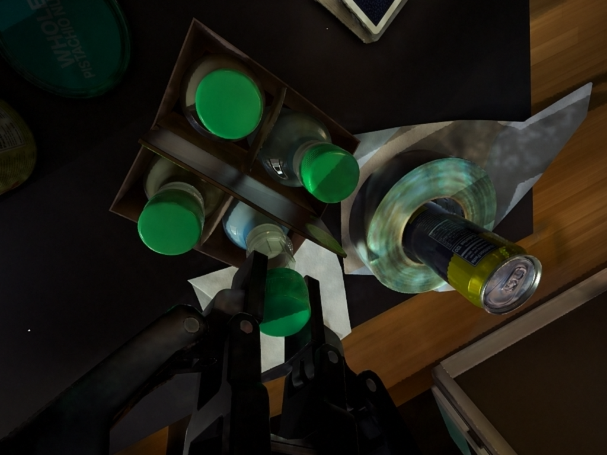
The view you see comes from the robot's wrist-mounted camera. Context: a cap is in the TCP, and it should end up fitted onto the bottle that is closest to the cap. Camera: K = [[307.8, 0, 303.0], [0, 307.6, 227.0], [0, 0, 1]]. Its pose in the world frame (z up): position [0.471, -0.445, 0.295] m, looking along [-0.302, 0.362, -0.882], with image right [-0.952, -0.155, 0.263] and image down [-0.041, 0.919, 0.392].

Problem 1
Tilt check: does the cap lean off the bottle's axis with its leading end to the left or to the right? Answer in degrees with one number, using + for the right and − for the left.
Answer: 10

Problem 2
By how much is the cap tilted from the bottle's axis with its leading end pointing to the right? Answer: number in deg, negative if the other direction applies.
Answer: 10

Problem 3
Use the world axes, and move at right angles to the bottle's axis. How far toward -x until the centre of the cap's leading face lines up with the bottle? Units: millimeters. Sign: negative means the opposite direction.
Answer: 0

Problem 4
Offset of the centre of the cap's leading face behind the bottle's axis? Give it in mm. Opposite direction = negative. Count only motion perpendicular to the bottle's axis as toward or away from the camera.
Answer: 4

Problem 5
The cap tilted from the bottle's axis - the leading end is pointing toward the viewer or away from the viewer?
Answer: Toward

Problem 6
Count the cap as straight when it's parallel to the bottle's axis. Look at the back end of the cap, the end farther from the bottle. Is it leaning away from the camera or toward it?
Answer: Away

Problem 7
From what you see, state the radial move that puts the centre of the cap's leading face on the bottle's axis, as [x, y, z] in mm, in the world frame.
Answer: [0.1, -4.1, 0.0]

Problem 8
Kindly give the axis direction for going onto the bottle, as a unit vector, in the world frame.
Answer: [0.00, 0.00, -1.00]

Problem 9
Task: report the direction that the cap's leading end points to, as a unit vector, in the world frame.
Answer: [-0.13, -0.14, -0.98]
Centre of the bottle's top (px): (276, 268)
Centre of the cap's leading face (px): (279, 288)
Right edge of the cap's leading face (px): (305, 281)
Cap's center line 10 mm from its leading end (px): (280, 303)
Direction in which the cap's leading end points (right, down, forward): [-0.11, -0.50, 0.86]
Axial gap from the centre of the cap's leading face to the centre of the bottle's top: 11 mm
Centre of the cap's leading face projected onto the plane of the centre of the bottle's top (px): (275, 275)
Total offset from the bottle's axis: 4 mm
